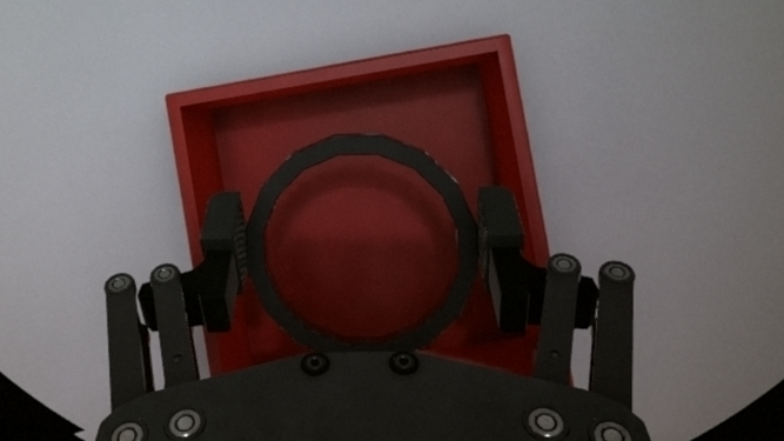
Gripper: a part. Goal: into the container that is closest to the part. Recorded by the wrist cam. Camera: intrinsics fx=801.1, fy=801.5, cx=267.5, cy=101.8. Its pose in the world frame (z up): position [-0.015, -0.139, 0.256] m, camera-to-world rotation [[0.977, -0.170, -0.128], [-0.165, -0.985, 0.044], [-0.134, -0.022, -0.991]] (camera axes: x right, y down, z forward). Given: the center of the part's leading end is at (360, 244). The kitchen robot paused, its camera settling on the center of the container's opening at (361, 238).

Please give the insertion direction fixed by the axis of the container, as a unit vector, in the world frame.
[0.00, 0.00, -1.00]

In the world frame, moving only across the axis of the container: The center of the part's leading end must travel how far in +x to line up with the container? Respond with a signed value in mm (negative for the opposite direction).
0.3

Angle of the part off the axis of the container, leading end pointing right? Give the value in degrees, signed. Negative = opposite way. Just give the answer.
-1

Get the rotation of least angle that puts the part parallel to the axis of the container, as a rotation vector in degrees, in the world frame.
[-6, 0, 0]

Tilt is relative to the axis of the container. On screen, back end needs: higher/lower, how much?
Higher, 6°

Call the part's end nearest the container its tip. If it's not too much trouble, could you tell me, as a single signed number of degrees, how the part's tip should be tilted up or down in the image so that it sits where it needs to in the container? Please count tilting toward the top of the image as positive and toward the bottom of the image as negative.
-6°
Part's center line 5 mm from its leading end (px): (360, 249)

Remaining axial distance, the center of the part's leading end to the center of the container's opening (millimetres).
Unclear from nearly end-on: about 0 to 17 mm. A look from the side would settle it.
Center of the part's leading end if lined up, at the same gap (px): (361, 243)
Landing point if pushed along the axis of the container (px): (360, 240)
